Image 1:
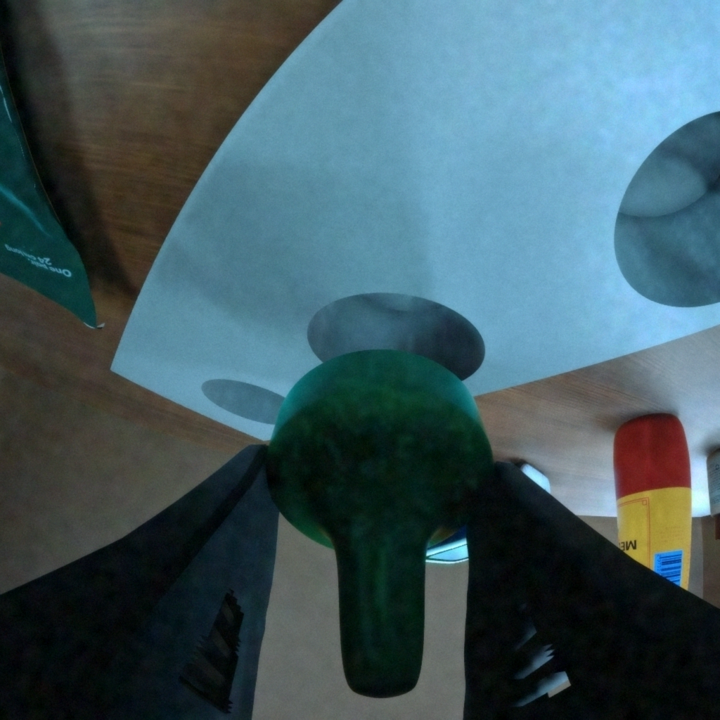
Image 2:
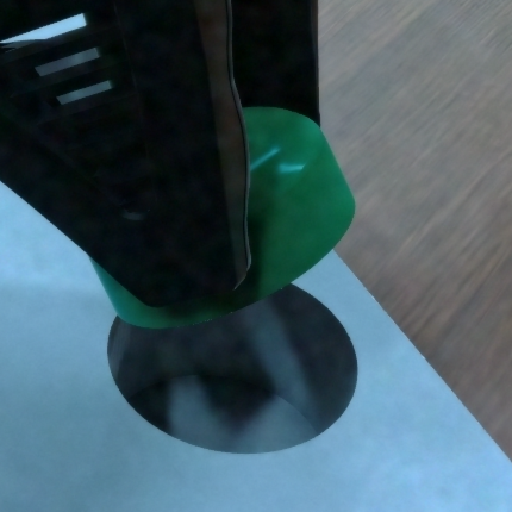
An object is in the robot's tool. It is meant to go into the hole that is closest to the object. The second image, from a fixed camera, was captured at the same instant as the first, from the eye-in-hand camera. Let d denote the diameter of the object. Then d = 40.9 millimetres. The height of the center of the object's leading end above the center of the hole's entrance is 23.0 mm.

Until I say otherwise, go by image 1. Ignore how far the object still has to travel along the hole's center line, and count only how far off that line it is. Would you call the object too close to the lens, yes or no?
Yes

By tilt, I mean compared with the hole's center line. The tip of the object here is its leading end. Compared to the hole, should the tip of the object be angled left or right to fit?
Right.

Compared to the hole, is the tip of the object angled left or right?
Left.

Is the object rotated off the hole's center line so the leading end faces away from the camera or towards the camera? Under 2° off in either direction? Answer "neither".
Away

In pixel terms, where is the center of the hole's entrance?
(394, 351)

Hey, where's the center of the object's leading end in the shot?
(378, 442)

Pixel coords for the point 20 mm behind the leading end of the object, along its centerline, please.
(380, 521)

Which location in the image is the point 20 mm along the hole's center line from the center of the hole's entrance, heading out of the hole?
(383, 433)

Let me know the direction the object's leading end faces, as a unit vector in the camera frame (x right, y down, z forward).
[0.03, -0.44, 0.90]

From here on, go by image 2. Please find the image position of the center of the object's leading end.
(233, 251)

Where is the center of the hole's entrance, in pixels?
(233, 354)

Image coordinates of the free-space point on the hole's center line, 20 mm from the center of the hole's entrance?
(249, 267)

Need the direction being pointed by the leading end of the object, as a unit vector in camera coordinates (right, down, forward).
[0.40, 0.83, 0.39]

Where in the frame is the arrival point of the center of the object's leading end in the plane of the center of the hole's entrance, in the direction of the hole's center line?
(216, 352)

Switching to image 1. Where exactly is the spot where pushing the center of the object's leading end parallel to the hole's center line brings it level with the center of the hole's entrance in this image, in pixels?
(393, 344)
